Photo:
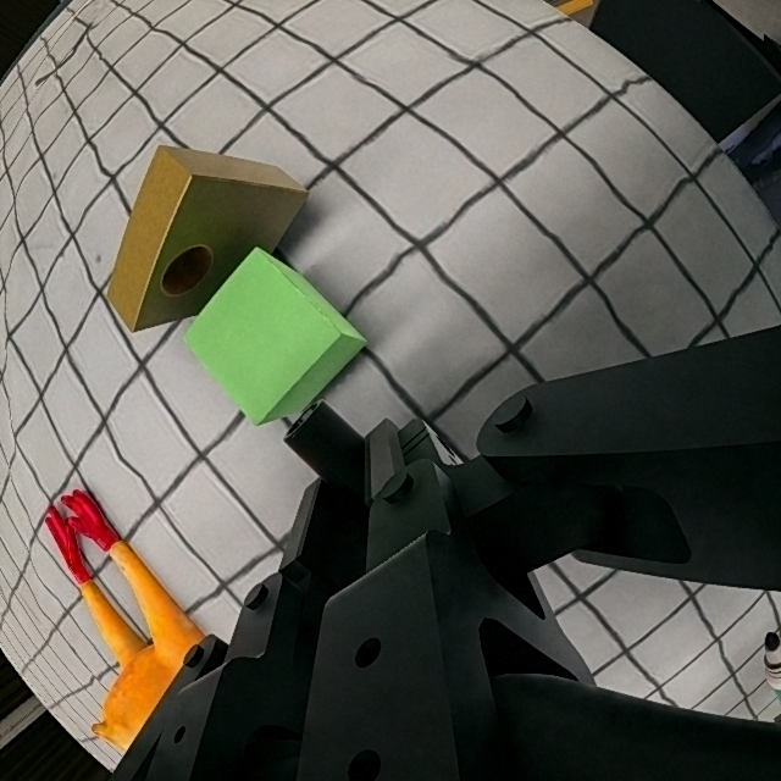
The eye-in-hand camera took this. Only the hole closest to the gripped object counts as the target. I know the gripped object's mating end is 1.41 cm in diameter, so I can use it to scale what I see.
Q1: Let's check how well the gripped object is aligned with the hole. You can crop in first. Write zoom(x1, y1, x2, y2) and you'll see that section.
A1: zoom(80, 180, 470, 570)
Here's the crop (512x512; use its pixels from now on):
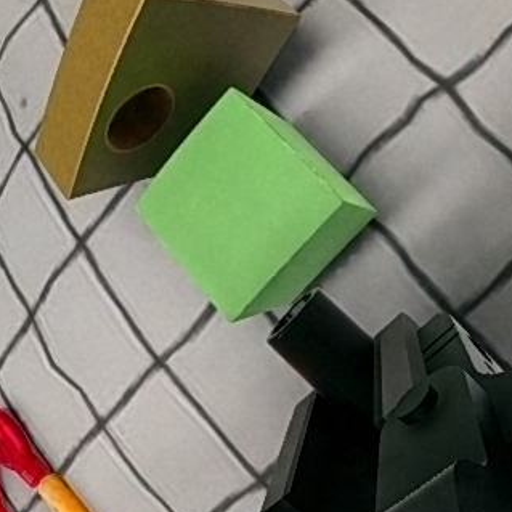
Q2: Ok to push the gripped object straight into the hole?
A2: Not yet. Tilt the gripped object's rear end 15 deg to the near side, pivoting on its leading end. Move the gripped object 3.9 mm toward the top of the picture and 4.5 mm to the far side. Then guide it straight in.
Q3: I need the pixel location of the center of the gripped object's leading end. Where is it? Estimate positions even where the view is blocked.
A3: [291, 313]
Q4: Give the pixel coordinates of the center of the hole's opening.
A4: [140, 119]
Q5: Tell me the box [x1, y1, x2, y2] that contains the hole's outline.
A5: [107, 86, 172, 150]
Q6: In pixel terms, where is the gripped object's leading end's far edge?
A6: [288, 309]
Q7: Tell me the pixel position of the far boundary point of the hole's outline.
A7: [153, 135]
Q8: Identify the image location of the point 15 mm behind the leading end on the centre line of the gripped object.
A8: [350, 370]
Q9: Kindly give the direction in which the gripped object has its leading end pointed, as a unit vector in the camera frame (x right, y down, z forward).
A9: [-0.67, -0.70, -0.23]
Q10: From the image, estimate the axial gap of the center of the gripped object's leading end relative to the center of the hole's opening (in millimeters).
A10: 54.4 mm
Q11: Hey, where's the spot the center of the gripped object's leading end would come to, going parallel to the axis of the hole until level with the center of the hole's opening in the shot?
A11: [119, 122]
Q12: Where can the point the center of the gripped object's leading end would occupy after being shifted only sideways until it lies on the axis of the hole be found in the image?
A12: [309, 301]
